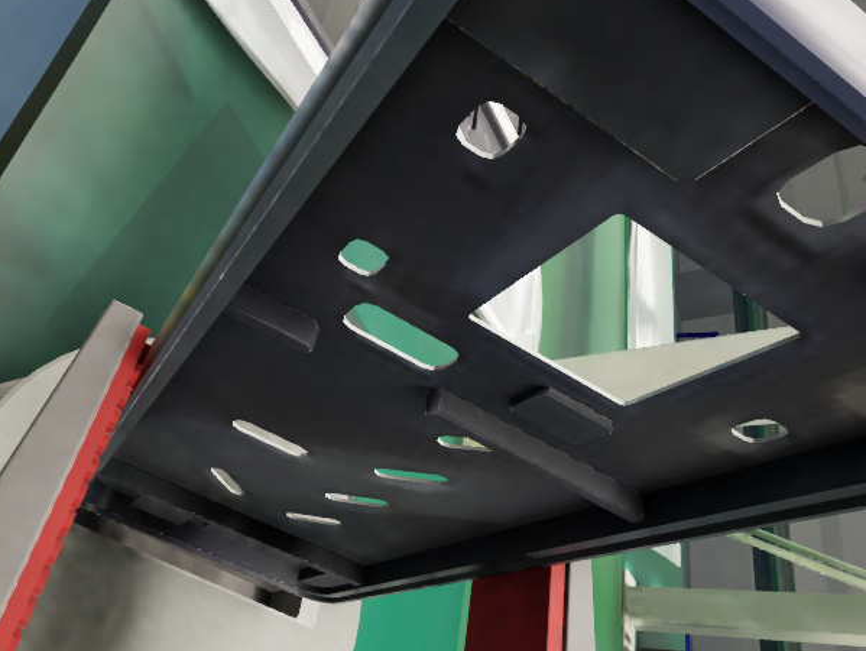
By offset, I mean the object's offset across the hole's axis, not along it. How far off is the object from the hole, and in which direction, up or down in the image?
1.5 mm up

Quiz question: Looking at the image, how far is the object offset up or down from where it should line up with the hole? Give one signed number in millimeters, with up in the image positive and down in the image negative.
+1.5 mm

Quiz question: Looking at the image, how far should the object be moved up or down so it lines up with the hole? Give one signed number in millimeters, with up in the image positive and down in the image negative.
-1.5 mm

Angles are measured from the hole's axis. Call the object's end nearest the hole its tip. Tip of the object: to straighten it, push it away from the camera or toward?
Toward

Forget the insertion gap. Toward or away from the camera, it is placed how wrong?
Too far away from the camera

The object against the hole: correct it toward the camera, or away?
toward the camera
